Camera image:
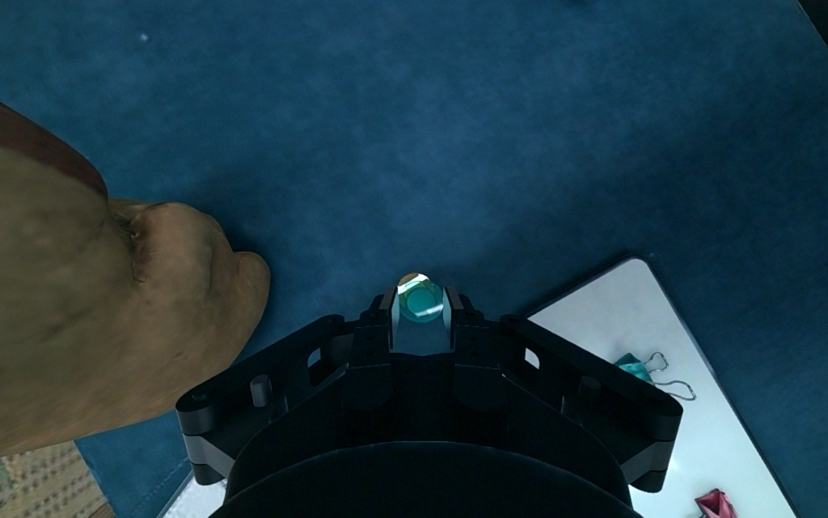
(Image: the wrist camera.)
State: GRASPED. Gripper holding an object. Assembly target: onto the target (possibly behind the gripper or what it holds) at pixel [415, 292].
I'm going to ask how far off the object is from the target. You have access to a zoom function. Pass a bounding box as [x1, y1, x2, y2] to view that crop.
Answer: [360, 240, 460, 340]
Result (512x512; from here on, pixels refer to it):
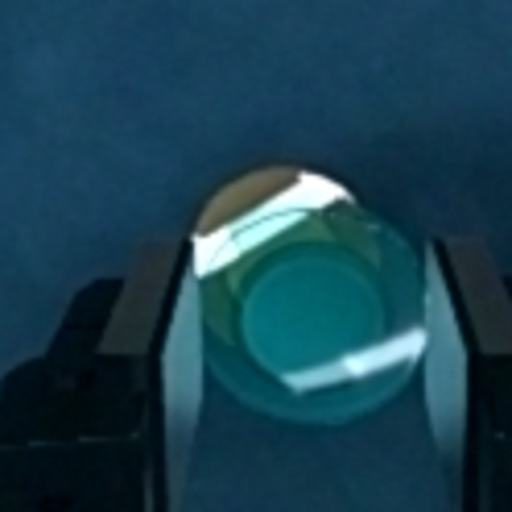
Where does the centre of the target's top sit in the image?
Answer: [283, 266]
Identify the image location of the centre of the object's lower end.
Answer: [312, 301]
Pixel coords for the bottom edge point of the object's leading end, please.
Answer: [311, 403]
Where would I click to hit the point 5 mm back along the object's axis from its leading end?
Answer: [312, 320]
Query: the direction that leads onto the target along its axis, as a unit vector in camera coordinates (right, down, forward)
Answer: [0.03, -0.01, 1.00]
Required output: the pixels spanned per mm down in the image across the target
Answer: 6.4
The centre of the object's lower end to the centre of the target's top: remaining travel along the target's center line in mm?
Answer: Can't tell exactly from nearly end-on: roughly 25 to 46 mm. A look from the side would settle it.
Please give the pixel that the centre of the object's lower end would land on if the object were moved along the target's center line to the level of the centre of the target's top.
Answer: [312, 265]
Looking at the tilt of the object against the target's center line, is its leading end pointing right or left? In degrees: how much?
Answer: Left, 0.6°
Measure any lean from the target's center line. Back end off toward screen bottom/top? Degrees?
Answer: Toward screen bottom, 17.8°
